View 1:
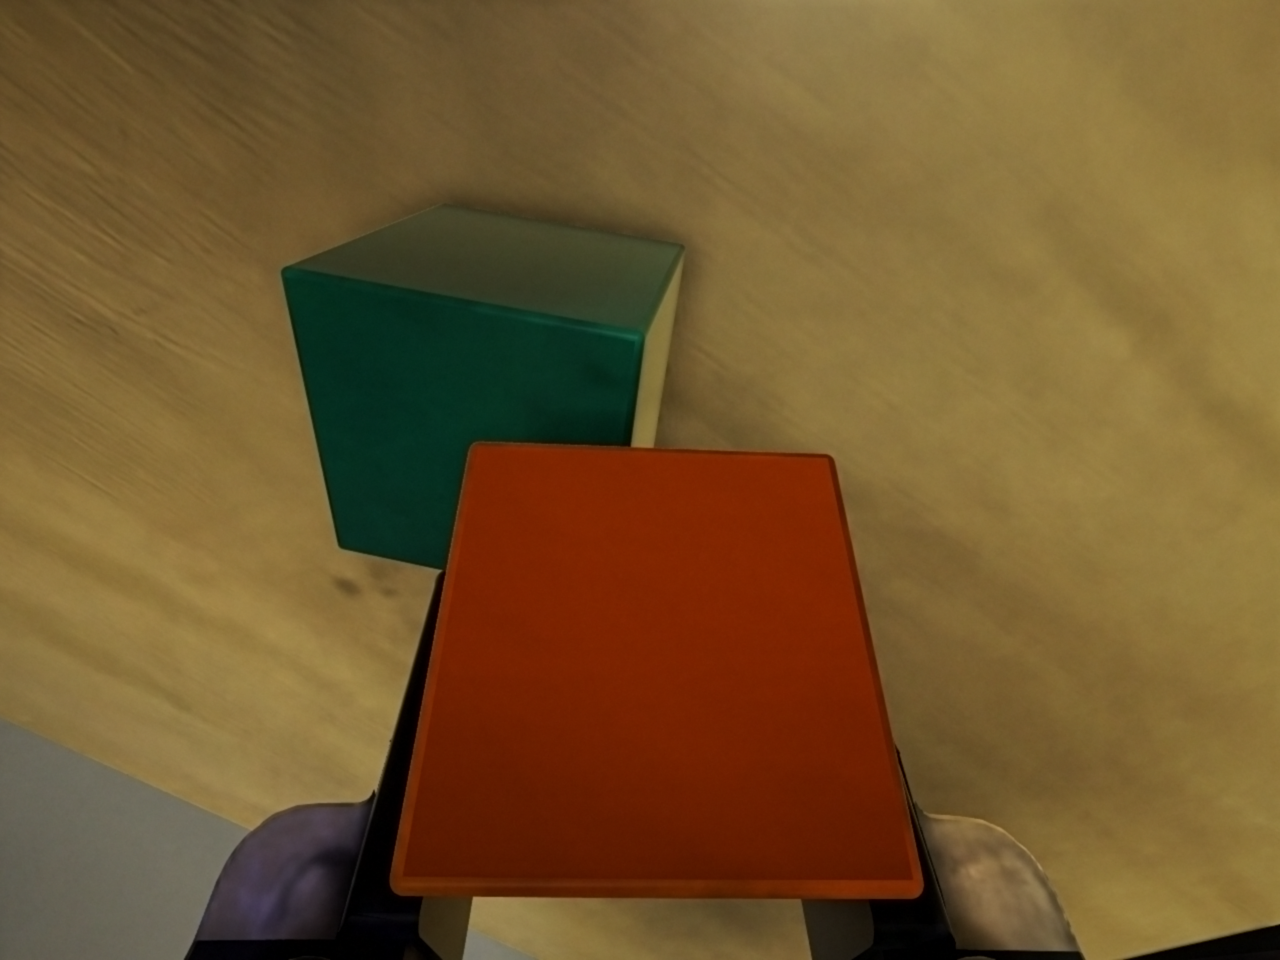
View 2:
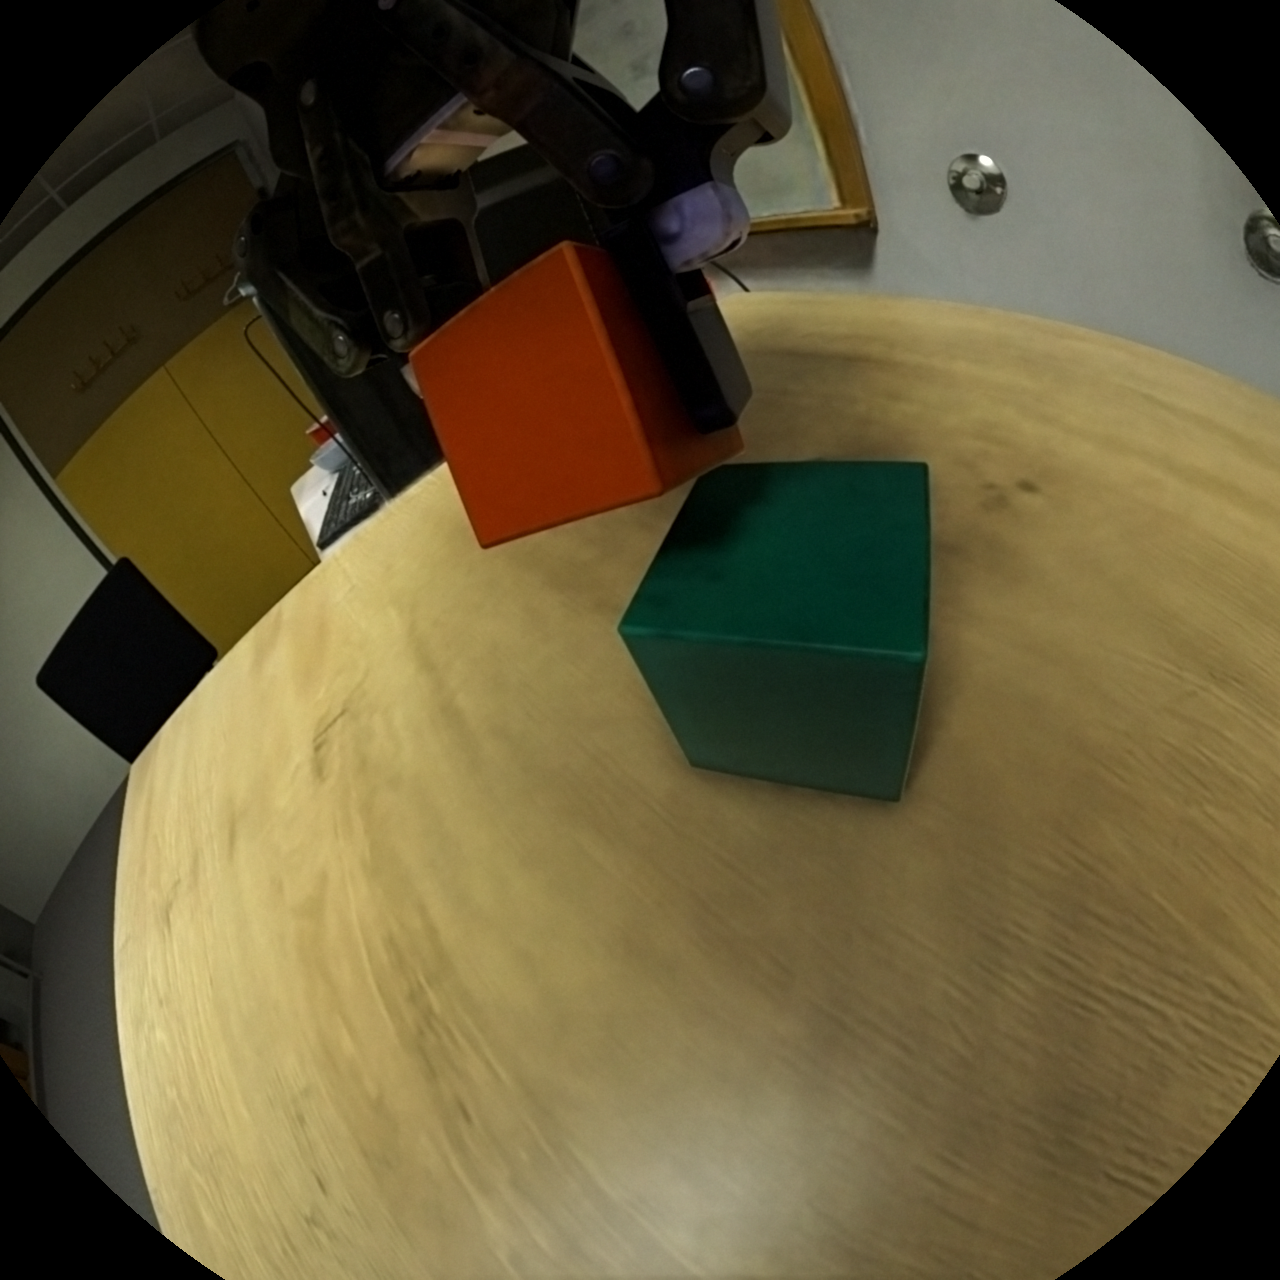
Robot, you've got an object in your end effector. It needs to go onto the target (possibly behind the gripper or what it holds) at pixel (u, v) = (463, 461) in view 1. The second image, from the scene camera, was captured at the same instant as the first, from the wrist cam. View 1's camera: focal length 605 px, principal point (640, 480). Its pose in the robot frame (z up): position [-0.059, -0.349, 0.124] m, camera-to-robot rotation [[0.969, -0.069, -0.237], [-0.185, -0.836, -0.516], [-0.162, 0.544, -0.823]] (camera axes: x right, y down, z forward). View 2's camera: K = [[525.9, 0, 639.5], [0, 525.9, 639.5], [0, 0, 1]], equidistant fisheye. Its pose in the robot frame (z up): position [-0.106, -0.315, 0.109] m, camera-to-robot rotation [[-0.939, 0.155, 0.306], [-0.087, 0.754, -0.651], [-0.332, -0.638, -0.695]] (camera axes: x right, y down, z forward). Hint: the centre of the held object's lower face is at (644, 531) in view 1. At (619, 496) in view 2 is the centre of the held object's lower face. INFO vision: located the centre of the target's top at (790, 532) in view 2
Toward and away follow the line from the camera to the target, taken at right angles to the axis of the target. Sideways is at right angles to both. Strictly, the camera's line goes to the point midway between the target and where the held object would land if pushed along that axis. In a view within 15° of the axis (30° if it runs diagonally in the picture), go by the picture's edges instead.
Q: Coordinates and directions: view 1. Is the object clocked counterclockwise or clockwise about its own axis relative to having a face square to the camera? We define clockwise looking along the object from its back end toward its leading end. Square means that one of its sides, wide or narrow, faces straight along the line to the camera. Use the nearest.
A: clockwise

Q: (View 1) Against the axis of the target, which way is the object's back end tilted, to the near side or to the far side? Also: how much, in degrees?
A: far side, 18 degrees

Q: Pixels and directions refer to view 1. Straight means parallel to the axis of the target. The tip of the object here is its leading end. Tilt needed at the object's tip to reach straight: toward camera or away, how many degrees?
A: Away, 18°

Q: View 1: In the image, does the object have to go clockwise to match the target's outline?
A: Yes.

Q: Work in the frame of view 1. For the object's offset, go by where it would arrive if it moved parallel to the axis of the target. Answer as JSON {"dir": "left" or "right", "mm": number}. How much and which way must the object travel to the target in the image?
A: {"dir": "left", "mm": 27}

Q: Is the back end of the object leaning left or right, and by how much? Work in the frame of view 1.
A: Right, 18°

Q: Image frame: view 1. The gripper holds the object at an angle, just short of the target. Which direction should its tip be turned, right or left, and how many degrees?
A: Right, 18 degrees

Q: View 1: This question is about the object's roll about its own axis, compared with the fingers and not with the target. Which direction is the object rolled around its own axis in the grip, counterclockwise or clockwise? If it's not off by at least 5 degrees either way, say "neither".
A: neither
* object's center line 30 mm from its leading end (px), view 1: (643, 782)
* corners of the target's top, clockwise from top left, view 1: (273, 265), (645, 332), (608, 610), (335, 552)
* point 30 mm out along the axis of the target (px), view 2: (754, 375)
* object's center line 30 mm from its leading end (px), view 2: (564, 346)
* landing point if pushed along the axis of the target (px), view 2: (639, 540)
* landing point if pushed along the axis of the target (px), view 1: (655, 485)

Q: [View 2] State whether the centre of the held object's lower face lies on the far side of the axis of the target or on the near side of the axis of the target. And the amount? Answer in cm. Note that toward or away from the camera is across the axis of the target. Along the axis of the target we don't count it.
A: far side, 1.2 cm
